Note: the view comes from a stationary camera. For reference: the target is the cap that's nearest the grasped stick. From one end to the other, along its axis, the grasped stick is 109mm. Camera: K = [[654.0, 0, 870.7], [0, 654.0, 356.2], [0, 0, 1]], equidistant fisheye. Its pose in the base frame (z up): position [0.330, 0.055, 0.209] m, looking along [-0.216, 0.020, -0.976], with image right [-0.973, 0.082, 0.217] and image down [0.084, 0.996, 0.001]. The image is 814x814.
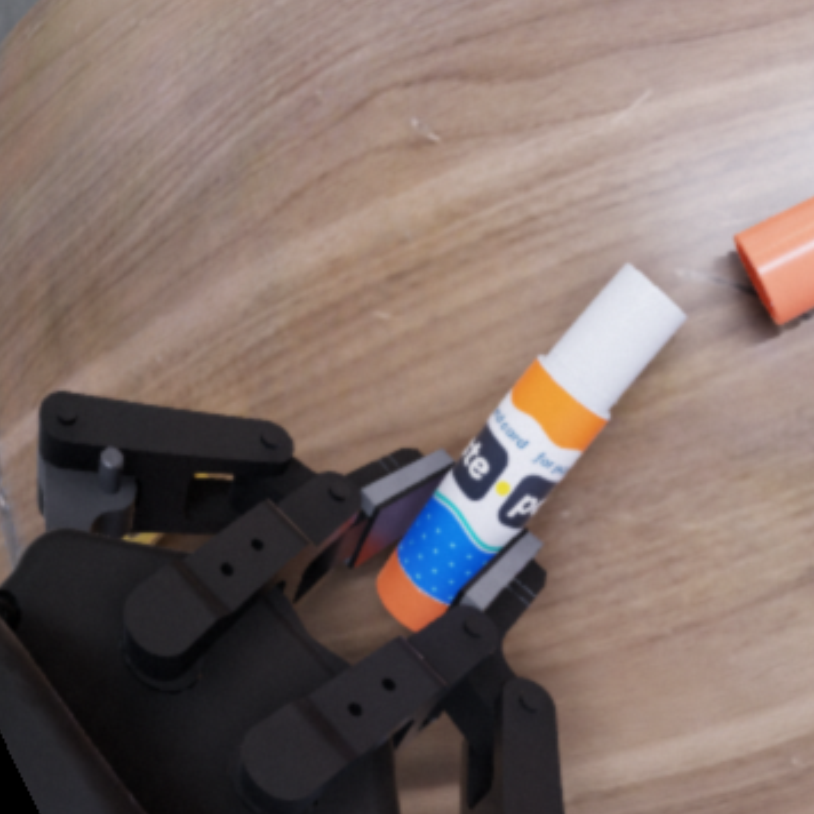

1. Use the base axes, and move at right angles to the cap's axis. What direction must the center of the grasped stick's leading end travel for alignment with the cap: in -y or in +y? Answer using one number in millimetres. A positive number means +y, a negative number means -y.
9
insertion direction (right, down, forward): [0.86, -0.47, 0.19]
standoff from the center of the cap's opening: 23 mm

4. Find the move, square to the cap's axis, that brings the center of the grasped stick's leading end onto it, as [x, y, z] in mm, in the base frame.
[-3.9, 8.9, 2.4]

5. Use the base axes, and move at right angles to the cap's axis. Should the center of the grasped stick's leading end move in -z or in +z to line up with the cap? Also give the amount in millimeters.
Can't tell exactly from this view: probably between 5 mm -z and 15 mm +z. A closer look or another angle would help.

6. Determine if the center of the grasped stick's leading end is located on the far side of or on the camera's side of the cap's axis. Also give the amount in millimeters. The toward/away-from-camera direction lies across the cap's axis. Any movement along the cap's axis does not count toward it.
Hard to tell from this view: probably between 13 mm to the camera's side and 13 mm to the far side. I'd look again from closer, or from another side.
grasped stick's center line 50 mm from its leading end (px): (530, 442)

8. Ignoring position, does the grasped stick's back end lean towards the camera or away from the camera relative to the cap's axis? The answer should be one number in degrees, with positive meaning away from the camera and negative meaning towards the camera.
-5.3
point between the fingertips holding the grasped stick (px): (465, 529)

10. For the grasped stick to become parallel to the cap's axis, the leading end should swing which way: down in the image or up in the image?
down

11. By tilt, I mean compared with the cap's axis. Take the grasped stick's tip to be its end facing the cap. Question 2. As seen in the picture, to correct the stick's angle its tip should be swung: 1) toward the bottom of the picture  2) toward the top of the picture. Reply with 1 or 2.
1

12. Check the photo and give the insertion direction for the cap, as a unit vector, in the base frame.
[-0.92, -0.40, 0.00]
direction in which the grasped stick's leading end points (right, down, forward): [0.63, -0.75, 0.19]
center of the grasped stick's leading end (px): (657, 290)
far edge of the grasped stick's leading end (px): (657, 292)
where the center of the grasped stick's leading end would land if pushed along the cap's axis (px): (737, 247)
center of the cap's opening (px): (755, 281)

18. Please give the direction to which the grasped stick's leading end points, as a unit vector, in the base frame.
[-0.72, -0.69, -0.05]
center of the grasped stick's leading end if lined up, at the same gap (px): (674, 324)
